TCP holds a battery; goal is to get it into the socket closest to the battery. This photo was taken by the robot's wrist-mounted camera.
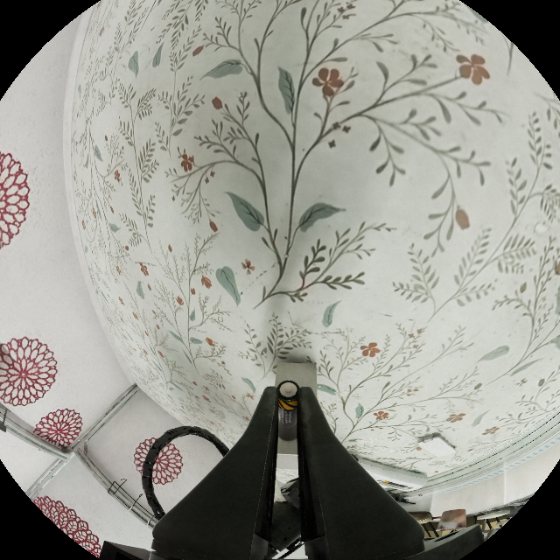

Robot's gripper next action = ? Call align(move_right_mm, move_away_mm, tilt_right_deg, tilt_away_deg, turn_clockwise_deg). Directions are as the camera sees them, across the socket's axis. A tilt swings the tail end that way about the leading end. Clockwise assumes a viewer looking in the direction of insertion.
align(0.4, -0.1, 0, 6, 0)
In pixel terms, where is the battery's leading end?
(288, 420)
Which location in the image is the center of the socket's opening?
(288, 430)
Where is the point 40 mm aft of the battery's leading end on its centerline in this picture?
(288, 392)
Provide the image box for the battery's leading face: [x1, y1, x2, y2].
[279, 412, 296, 428]
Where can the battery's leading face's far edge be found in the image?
(288, 412)
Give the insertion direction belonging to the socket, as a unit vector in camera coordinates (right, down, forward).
[0.01, 0.87, 0.50]
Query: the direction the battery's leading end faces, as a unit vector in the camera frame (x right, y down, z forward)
[0.03, 0.81, 0.59]
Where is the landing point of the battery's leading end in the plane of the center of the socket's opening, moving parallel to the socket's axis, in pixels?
(287, 430)
